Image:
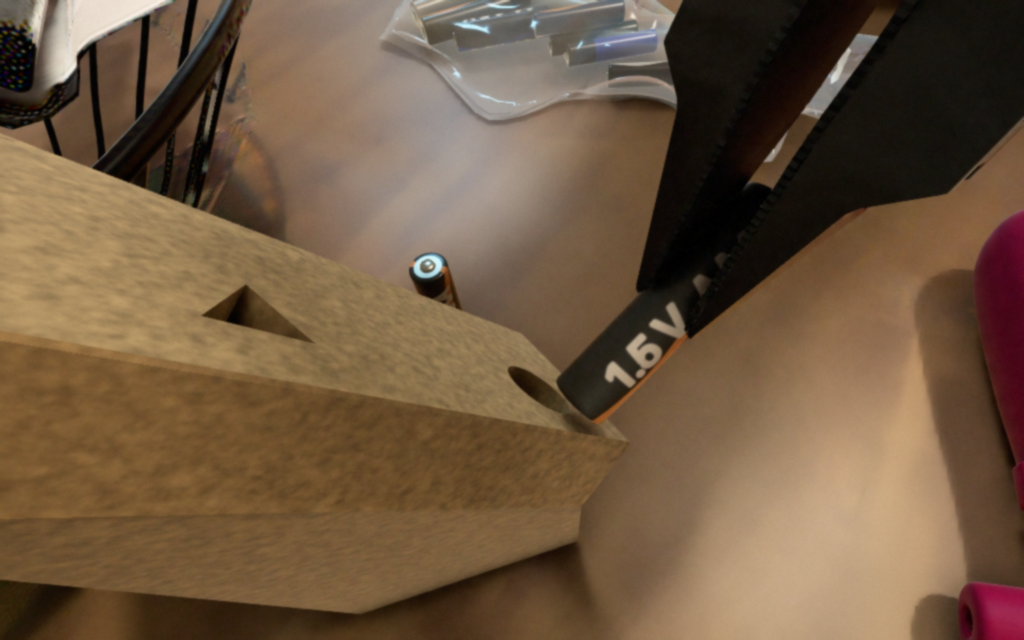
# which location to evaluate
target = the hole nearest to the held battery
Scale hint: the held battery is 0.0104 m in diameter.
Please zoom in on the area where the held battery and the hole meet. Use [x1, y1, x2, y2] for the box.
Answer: [410, 130, 760, 480]
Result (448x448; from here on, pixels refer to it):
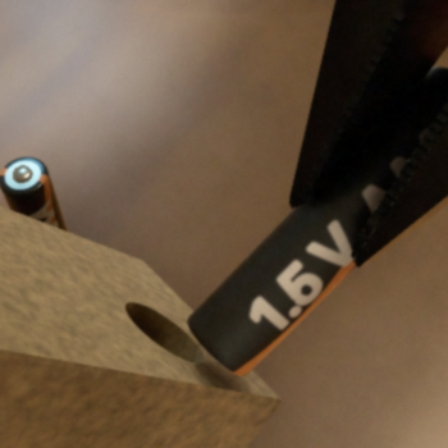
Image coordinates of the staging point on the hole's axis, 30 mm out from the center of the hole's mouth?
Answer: (296, 148)
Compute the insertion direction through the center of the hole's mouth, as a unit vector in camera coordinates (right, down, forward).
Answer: [-0.55, 0.81, 0.20]
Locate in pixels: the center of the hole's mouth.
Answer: (164, 331)
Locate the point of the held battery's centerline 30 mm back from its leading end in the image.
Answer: (382, 178)
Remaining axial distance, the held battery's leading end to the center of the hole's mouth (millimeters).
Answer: 2.9 mm
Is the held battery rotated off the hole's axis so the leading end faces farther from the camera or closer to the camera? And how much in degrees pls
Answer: Closer, 3.8°
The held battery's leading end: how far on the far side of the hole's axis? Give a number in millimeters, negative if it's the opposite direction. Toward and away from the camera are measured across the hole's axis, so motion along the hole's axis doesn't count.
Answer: -3.8
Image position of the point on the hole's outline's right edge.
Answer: (203, 360)
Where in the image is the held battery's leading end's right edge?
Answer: (241, 379)
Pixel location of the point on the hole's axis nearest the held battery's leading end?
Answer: (176, 314)
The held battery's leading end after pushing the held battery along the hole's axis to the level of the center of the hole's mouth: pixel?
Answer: (199, 367)
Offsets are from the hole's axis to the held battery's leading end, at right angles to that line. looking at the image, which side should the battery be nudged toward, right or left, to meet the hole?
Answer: left
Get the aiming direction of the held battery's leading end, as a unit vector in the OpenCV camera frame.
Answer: [-0.67, 0.72, 0.16]
